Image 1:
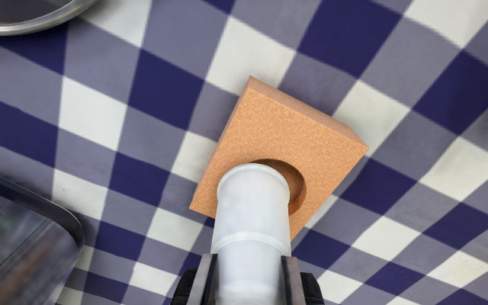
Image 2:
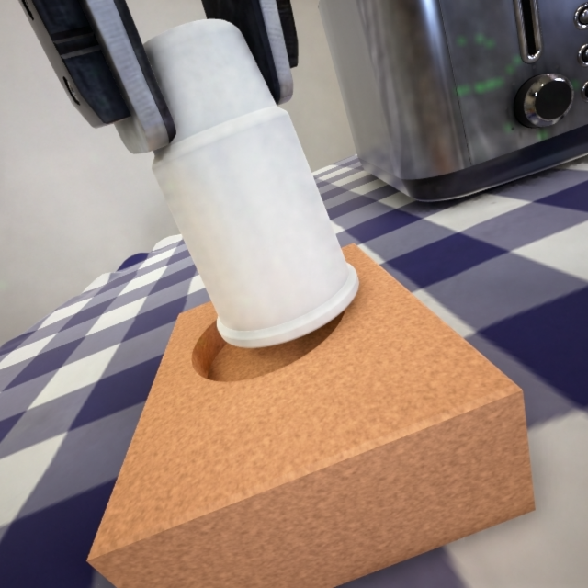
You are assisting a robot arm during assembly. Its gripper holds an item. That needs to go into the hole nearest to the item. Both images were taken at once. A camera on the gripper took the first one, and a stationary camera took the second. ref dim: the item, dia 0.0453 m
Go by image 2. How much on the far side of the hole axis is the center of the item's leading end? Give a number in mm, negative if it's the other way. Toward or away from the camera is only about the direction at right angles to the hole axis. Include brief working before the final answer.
Image 2: leading end at (288, 302), hole at (267, 322)
Image 1: leading end at (253, 193), hole at (266, 192)
Let g be the gap along the axis, d the offset away from image 2's camera, and s the offset to the right in image 2
s ≈ 8.5 mm
In image 2 it looks 2.7 mm out along the axis: 0.89 g + 0.45 d - 0.02 s = 2.7
In image 1 it looks -8.7 mm across the axis (right is positive): -0.43 d - 0.9 s = -8.7
Solving: g = 2.0 mm, d = 2.4 mm
Answer: 2.4
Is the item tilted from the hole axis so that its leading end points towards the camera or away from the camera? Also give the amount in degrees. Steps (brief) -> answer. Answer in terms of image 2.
If it were straight, the item would be seen about 65° from end-on
It's seen about 65° from end-on
Its rear end leans 65 - 65 = 0°
Answer: 0 degrees
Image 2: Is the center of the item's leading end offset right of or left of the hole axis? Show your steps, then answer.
Leading end at (288, 302), hole at (267, 322)
Gap along the axis ≈ 2.0 mm
Pushed straight in, it lands at (290, 308)
Its miss has a component of 27.4 px right
Scale that way ≈ 3.23 px/mm
Offset = 27.4 / 3.23 = 8.5 mm
Answer: Right
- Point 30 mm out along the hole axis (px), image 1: (269, 227)
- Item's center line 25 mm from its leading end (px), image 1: (251, 222)
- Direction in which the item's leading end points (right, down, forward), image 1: [0.06, -0.48, 0.88]
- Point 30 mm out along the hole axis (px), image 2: (224, 233)
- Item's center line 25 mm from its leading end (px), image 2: (257, 228)
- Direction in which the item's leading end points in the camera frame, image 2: [0.35, 0.85, 0.40]
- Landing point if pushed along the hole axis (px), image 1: (253, 191)
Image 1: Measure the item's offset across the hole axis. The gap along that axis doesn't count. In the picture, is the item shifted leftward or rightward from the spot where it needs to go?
It's shifted leftward.
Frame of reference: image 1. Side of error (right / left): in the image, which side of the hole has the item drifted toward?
Left
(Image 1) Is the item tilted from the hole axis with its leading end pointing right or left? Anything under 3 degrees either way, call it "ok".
ok
